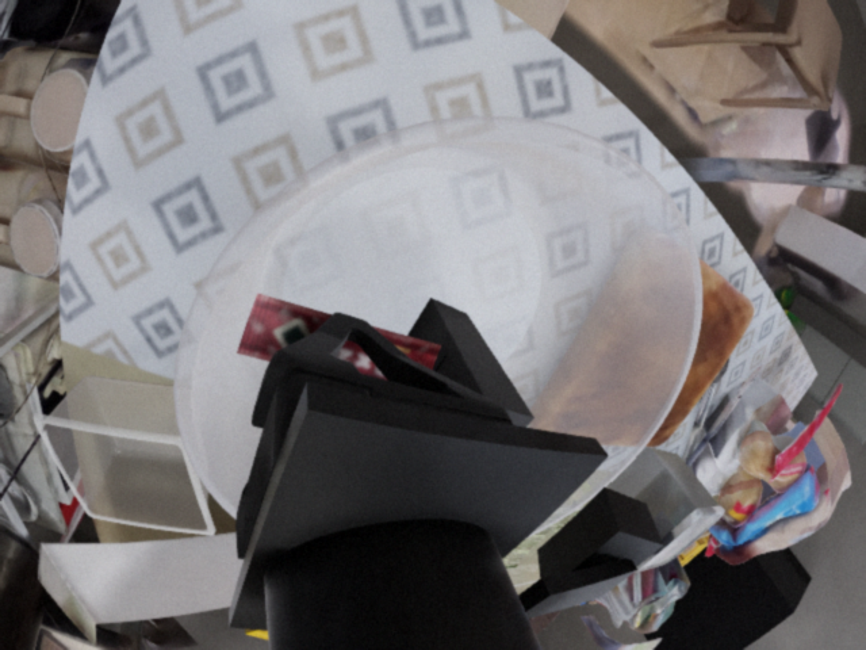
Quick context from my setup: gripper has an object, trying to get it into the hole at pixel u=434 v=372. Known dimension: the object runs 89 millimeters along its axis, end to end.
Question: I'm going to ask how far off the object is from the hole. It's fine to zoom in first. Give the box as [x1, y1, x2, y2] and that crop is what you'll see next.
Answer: [240, 250, 530, 540]
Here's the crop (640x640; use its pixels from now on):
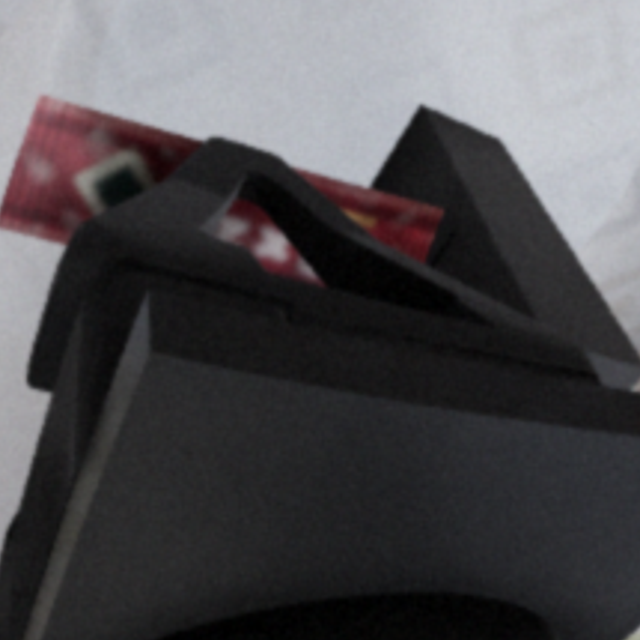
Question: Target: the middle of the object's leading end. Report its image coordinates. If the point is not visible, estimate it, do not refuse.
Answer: x=423, y=265
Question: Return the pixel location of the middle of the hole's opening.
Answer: x=429, y=269
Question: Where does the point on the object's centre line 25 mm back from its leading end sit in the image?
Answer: x=320, y=241
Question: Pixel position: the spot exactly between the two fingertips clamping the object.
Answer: x=222, y=213
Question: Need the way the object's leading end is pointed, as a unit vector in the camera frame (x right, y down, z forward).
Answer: [0.84, 0.25, 0.49]
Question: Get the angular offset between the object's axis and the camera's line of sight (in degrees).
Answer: 59.3
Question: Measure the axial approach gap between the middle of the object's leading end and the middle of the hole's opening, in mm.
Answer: 8.0
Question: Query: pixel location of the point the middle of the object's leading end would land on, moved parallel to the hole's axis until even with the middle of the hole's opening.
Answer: x=453, y=276
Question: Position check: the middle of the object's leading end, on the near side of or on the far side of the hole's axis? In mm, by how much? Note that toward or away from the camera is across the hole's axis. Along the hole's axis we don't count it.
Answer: 10.9 mm to the near side
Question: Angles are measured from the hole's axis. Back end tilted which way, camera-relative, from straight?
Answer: Toward the camera.
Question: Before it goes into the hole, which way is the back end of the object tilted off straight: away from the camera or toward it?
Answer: The back end is tilted 1.7° toward the camera.
